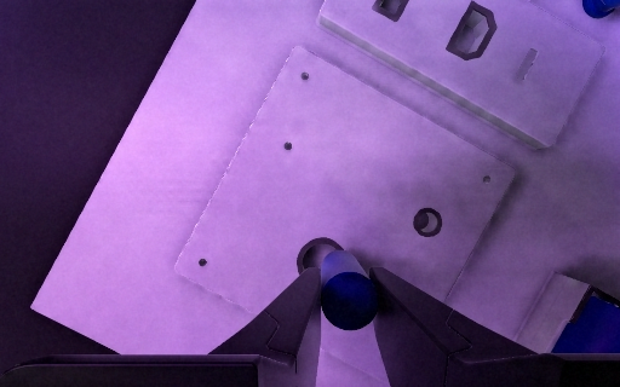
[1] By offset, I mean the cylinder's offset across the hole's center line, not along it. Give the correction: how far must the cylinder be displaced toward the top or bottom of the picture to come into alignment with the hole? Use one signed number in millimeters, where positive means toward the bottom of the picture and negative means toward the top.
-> -1.0 mm
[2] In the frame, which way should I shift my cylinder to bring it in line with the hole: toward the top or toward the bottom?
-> top
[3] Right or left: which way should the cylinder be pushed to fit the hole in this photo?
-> It should be pushed to the left.
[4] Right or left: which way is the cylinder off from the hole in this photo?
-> It's off to the right.
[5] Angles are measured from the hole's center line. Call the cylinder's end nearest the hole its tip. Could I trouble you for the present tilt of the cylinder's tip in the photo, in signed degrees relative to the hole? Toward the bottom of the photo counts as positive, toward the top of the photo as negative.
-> +5°
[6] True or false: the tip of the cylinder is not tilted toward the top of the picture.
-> True
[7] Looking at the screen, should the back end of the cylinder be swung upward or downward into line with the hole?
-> downward
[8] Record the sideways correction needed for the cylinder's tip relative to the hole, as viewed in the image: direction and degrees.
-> Left, 4°
